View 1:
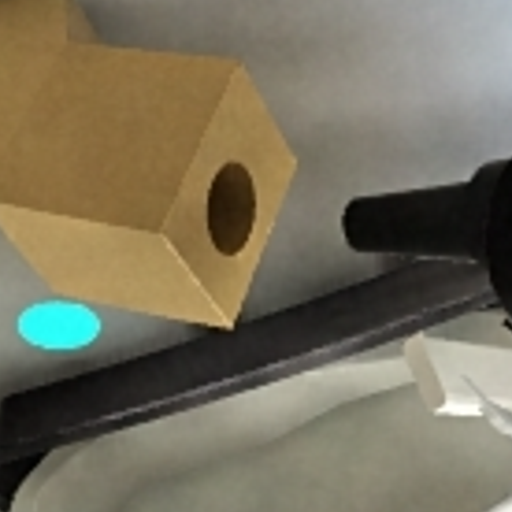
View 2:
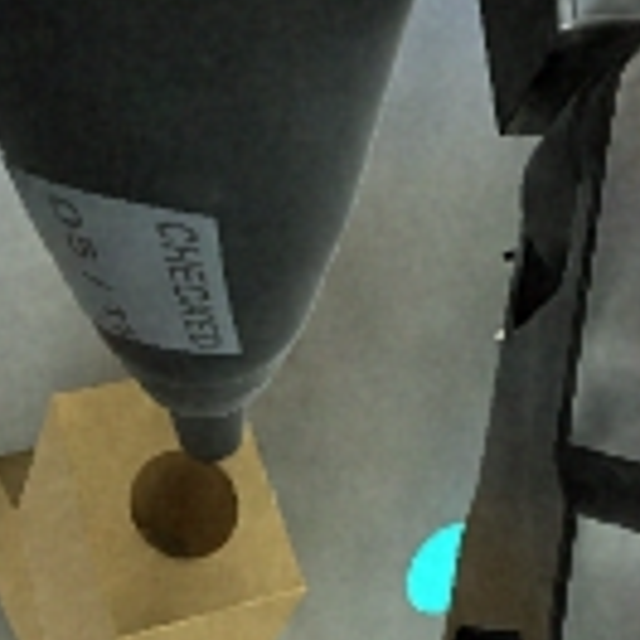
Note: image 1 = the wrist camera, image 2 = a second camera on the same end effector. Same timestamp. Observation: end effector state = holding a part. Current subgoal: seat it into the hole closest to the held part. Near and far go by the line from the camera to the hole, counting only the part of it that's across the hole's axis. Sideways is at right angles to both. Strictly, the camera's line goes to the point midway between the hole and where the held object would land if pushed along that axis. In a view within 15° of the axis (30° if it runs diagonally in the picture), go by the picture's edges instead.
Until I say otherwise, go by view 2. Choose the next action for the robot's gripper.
Tilt the part's tail end 10° right and 13° away from the camera, pivoting on its leading end. Move the part 1 mm right and 4 mm away from the camera. Then push it straight in.
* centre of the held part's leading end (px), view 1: (361, 225)
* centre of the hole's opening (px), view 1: (231, 208)
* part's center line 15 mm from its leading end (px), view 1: (428, 223)
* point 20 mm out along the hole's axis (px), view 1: (326, 220)
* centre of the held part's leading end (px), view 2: (210, 429)
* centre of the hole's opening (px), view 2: (184, 503)
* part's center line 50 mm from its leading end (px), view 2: (201, 271)
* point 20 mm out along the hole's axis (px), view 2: (213, 440)
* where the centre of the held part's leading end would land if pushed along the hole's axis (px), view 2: (169, 521)
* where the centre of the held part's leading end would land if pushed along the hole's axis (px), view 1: (221, 207)
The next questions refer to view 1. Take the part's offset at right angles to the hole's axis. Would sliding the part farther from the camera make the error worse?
No
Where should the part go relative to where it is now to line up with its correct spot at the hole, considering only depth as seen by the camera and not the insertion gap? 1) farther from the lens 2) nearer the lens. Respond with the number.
1
